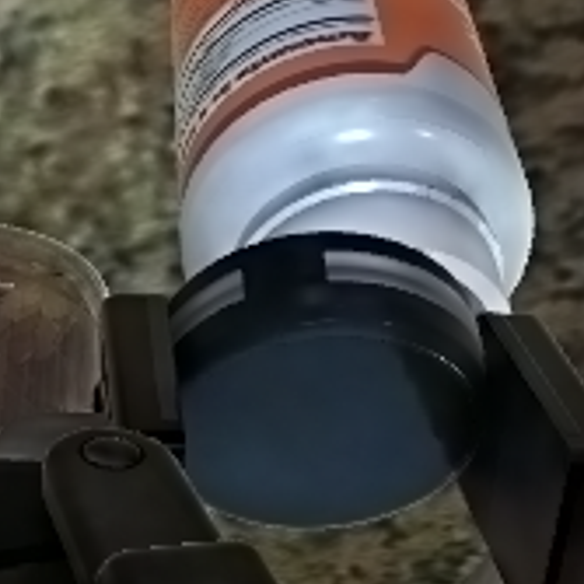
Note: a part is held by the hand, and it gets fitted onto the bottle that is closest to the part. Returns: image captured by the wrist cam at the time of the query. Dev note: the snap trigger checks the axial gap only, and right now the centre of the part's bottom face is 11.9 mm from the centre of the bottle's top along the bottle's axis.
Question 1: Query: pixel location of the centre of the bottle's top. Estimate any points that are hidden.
(375, 356)

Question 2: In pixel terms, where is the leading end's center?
(311, 347)

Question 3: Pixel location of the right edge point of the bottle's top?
(516, 333)

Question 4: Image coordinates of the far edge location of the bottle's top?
(388, 451)

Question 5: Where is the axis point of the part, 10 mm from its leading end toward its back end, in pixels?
(319, 411)

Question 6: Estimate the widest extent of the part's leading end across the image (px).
325 px

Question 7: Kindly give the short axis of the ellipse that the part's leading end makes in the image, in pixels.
215 px

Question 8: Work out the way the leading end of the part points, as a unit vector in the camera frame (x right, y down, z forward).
[0.00, -0.77, 0.64]

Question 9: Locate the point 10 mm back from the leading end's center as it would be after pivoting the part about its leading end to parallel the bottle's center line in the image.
(318, 404)

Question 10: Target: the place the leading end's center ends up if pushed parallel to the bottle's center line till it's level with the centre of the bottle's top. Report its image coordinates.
(303, 285)

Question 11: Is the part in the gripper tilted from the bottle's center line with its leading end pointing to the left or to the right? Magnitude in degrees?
right, 1°

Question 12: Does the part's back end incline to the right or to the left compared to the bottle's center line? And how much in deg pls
left, 1°

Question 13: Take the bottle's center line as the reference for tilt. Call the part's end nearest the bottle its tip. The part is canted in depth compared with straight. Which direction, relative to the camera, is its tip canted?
Toward the camera

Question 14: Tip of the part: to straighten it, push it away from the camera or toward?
Away

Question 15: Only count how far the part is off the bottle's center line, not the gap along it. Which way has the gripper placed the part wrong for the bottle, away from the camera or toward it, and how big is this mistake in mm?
Toward the camera, 14 mm.

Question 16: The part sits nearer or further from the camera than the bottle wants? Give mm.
Nearer, 14 mm.

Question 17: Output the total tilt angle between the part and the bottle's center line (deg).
7°
